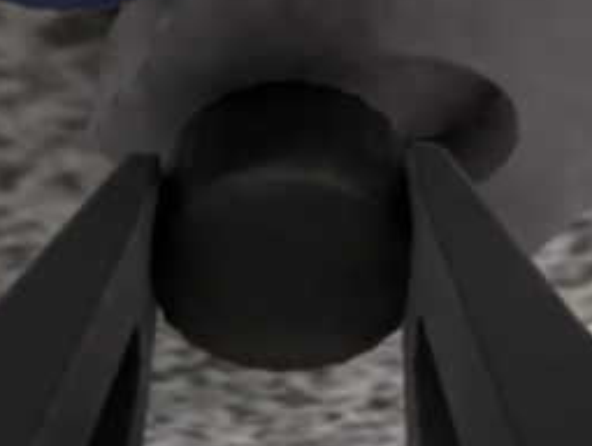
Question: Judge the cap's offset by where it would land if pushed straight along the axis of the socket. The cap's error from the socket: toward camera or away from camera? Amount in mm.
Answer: Away from camera, 1.4 mm.
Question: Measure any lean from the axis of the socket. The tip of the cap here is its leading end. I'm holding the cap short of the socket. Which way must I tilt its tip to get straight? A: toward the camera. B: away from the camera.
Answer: A
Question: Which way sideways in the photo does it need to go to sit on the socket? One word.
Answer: right
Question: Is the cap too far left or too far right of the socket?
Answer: left
